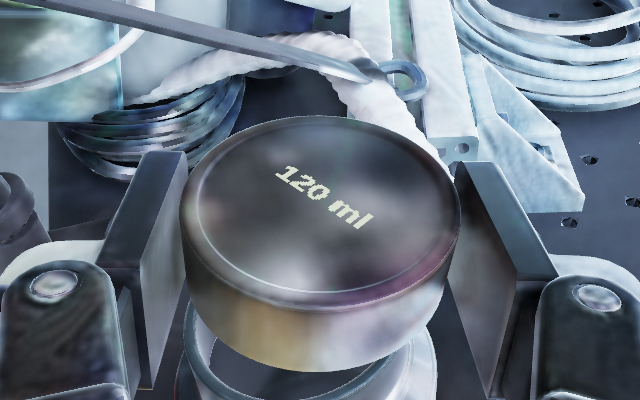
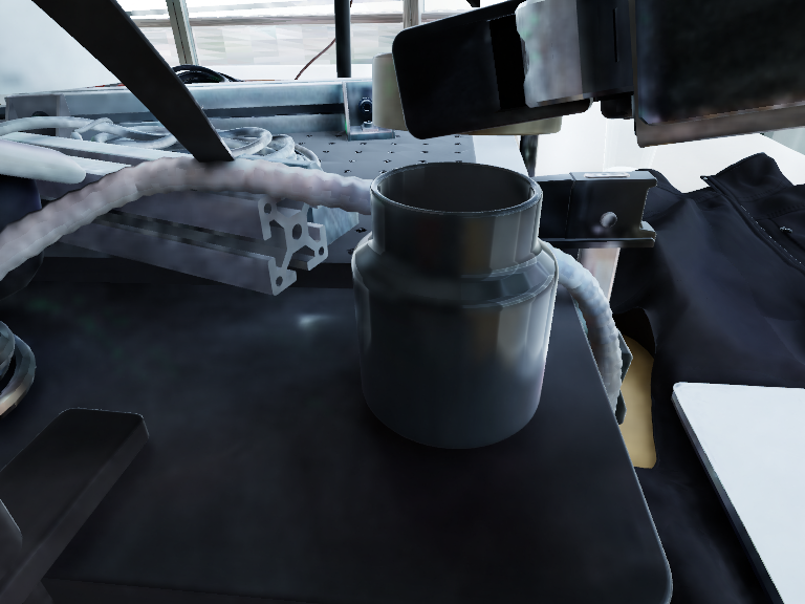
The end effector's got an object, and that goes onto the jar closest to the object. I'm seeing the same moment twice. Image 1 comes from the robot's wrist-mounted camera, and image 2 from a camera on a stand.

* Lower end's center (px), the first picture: [317, 261]
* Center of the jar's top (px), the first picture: [295, 305]
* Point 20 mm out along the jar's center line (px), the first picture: [283, 236]
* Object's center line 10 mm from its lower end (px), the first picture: [320, 222]
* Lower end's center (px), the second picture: [464, 127]
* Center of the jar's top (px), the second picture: [454, 183]
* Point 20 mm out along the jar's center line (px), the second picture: [456, 104]
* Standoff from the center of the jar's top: 13.3 mm
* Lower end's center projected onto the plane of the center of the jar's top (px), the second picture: [462, 177]
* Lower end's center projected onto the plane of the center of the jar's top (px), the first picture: [322, 305]
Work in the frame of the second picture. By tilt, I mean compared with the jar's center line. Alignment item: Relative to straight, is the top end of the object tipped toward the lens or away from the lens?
The top end is tipped 8.0° away from the lens.
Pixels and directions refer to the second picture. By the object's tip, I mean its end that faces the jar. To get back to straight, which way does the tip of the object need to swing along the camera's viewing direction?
Away from the camera
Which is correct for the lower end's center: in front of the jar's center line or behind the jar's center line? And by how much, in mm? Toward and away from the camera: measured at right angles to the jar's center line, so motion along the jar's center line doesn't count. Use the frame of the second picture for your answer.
5.3 mm behind
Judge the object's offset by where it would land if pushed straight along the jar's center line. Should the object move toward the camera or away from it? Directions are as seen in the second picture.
toward
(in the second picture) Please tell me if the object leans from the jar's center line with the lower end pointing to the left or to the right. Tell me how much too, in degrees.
1.7 degrees left
